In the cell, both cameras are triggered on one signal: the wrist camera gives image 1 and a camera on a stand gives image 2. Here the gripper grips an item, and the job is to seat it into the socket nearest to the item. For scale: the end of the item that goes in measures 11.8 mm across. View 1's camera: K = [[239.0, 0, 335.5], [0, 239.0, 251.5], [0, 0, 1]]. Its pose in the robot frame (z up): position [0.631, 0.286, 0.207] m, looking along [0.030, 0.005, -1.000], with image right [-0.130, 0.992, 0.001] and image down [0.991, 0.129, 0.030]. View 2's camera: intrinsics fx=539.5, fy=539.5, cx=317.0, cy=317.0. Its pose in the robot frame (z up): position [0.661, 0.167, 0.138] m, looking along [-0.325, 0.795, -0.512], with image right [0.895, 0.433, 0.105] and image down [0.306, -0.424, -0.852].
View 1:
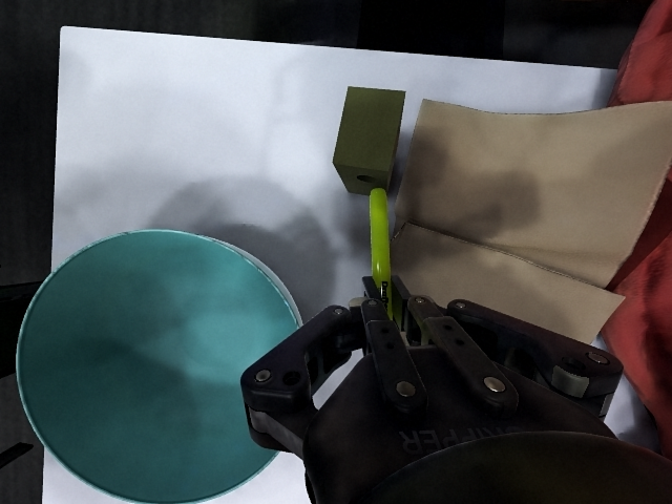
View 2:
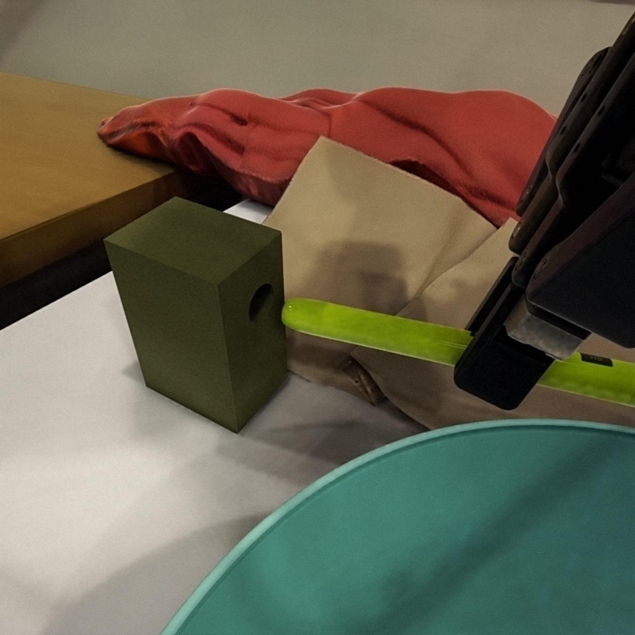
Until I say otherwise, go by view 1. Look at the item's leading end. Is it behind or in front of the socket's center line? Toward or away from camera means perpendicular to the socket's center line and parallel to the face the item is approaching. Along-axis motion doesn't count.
behind
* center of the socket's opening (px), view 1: (367, 179)
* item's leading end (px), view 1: (377, 189)
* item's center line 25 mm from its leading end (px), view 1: (379, 226)
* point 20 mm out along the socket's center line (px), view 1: (360, 209)
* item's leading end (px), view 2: (284, 311)
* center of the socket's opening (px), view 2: (261, 303)
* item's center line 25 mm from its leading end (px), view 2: (355, 325)
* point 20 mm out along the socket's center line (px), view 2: (314, 324)
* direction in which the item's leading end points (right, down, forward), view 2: [-0.96, -0.20, 0.20]
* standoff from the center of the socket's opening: 0.4 cm
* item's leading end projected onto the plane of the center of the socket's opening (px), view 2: (275, 307)
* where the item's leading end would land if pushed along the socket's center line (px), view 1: (378, 184)
